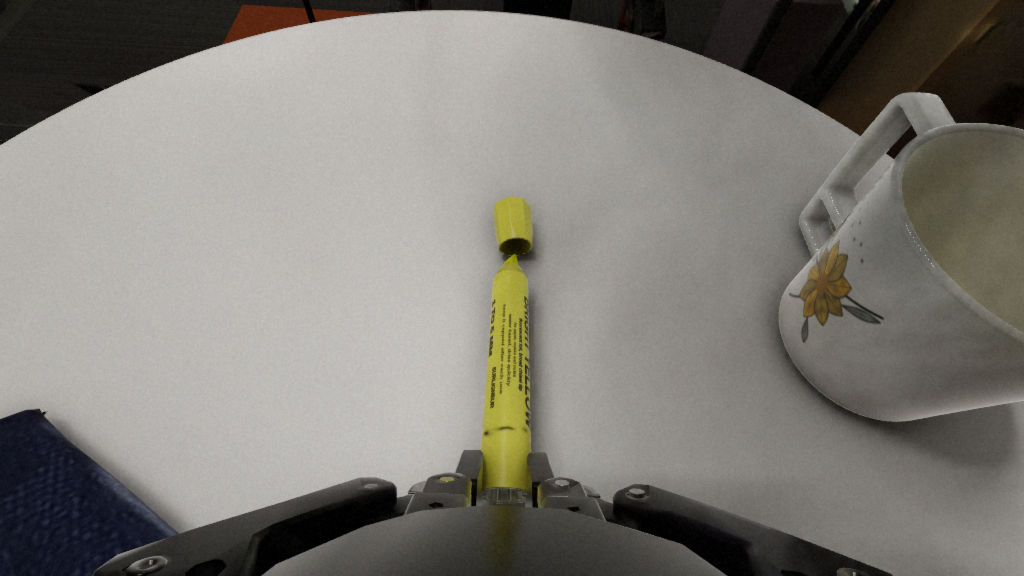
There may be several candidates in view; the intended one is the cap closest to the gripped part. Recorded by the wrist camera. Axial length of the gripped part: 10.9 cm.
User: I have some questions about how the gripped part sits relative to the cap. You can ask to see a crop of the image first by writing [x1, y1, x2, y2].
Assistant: [460, 200, 570, 310]
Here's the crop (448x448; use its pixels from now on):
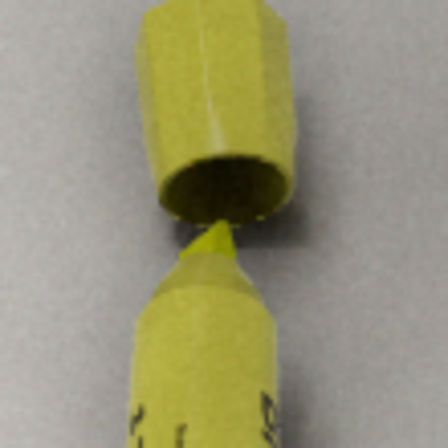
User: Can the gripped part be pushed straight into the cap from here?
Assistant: No. Swing the gripped part's rear end 5.2° right and 11.4° away from the camera, pivoting on its leading end. Then push it straight in.
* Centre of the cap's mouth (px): (225, 192)
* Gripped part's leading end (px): (212, 226)
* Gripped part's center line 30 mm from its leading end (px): (206, 431)
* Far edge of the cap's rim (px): (229, 225)
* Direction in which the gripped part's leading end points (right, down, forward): [0.02, -0.77, 0.64]
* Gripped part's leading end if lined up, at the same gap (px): (229, 224)
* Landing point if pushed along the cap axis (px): (208, 194)
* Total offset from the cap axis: 2.0 mm
